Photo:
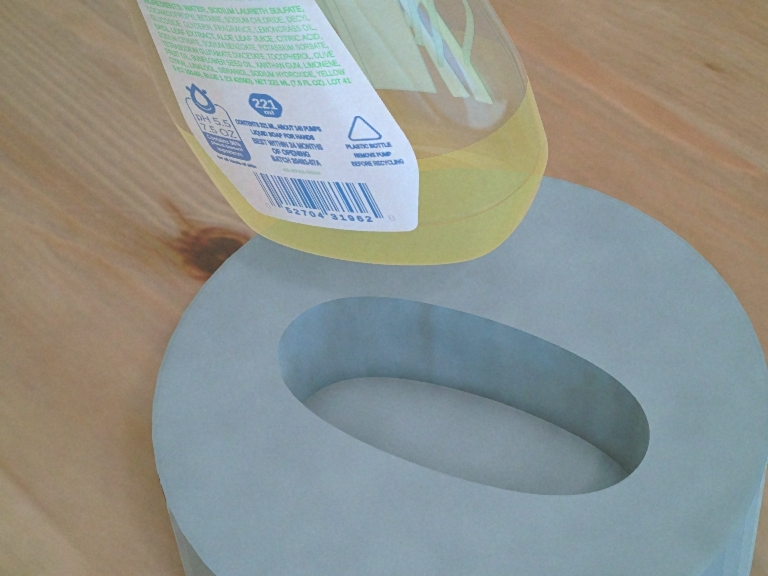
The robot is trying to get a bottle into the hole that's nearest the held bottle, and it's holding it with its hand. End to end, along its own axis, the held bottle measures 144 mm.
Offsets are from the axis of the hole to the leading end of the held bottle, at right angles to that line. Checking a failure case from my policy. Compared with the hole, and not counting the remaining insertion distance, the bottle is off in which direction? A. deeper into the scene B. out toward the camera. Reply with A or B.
A
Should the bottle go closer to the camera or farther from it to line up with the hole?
Closer
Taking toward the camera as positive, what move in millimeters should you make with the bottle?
28.3 mm
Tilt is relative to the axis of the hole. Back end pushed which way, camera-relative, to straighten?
Toward the camera.
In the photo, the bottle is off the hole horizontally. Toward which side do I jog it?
The right side
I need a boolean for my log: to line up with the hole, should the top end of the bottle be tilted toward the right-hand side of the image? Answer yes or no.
yes
